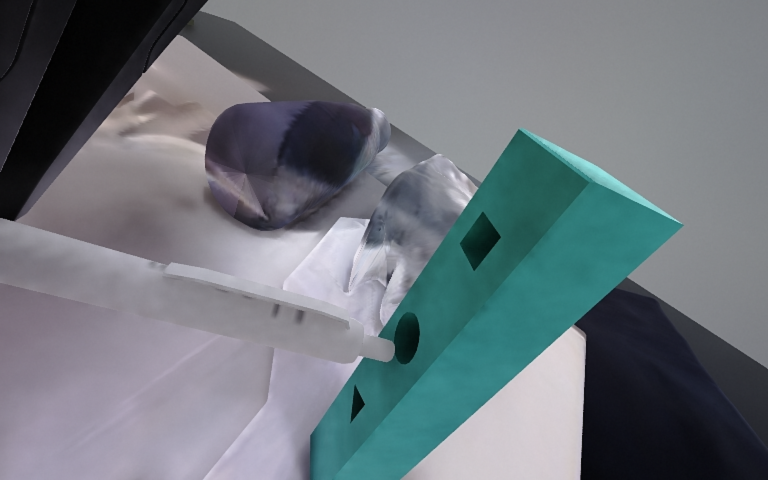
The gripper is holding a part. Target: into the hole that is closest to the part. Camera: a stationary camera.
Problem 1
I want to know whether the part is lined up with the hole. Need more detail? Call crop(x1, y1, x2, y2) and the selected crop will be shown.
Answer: crop(210, 240, 450, 480)
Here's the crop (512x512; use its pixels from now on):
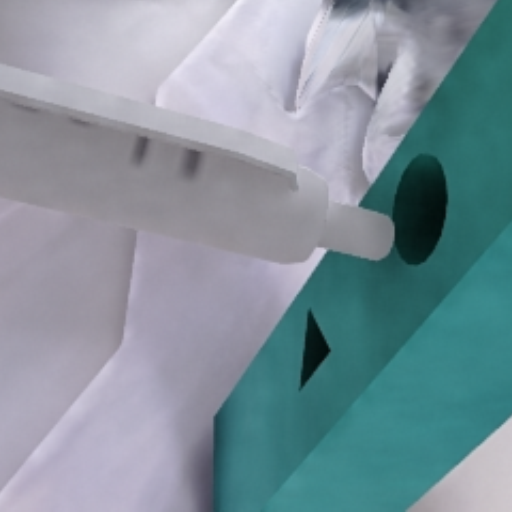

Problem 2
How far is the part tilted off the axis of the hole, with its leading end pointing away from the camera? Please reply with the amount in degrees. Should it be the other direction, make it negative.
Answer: -3

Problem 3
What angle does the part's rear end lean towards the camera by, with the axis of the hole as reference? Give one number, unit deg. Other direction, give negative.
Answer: -3
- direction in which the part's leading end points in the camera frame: [0.89, 0.33, 0.30]
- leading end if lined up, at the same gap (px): [412, 206]
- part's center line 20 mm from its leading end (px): [214, 194]
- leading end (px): [386, 238]
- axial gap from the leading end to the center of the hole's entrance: 1 mm

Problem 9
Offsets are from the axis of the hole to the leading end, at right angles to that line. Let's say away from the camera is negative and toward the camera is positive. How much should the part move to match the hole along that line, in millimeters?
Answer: +5 mm

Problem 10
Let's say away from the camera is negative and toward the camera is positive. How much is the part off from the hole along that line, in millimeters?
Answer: -5 mm
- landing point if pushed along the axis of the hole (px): [391, 239]
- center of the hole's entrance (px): [418, 207]

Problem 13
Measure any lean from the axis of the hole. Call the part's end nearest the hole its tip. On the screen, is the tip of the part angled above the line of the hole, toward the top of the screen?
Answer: No

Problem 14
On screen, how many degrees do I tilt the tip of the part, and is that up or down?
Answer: 5°, up
